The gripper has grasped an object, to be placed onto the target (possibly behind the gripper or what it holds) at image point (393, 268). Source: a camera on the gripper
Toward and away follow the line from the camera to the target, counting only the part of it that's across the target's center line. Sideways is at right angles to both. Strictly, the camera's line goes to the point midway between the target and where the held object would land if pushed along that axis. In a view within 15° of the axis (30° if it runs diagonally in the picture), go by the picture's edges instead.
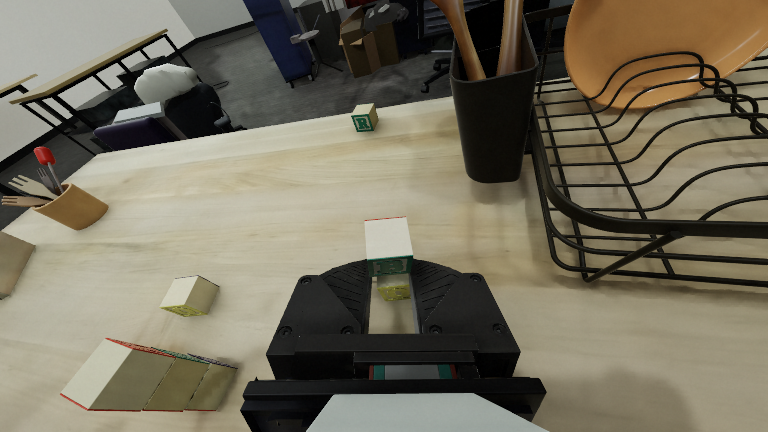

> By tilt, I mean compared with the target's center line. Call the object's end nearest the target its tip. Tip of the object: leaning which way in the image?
Left
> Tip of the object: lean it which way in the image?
Right
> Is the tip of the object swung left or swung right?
It's swung left.
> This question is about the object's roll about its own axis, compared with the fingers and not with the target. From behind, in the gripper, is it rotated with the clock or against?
against
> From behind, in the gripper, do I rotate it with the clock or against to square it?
with
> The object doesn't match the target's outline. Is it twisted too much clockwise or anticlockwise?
anticlockwise
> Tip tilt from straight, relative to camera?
9° away from the camera.
